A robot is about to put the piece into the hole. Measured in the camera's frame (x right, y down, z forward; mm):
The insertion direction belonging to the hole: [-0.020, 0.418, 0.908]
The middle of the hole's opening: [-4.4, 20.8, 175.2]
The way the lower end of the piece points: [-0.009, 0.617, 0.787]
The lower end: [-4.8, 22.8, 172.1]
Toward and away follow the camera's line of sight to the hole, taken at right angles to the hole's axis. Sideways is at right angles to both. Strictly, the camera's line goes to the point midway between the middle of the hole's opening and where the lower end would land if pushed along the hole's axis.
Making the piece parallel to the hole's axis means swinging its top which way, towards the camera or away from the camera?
Towards
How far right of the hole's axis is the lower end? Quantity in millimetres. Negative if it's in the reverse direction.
0
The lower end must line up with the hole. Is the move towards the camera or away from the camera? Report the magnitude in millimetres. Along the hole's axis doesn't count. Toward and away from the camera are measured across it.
3 mm away
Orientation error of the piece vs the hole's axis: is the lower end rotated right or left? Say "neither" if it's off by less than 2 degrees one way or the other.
neither
